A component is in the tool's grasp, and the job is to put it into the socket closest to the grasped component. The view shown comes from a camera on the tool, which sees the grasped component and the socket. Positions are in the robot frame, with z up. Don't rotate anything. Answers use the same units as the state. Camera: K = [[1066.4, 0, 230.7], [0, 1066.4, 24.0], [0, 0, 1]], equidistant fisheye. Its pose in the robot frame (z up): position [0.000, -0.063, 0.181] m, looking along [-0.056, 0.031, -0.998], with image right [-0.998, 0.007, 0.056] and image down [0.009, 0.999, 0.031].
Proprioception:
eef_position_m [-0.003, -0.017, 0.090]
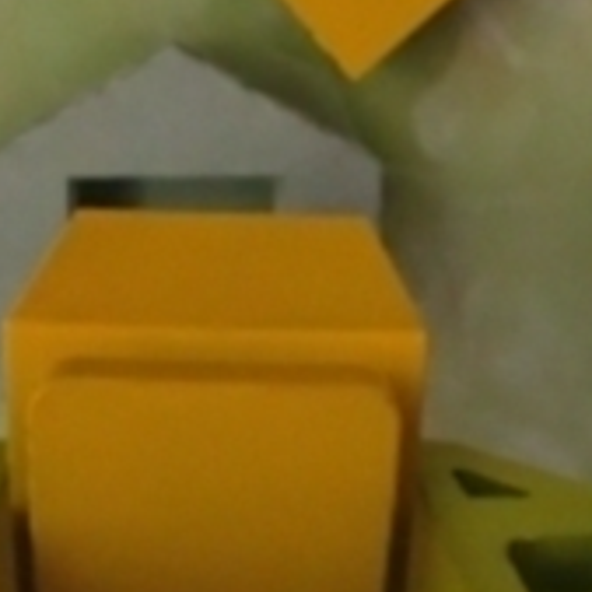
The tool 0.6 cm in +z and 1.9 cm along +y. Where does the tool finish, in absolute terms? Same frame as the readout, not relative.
[-0.003, 0.002, 0.096]
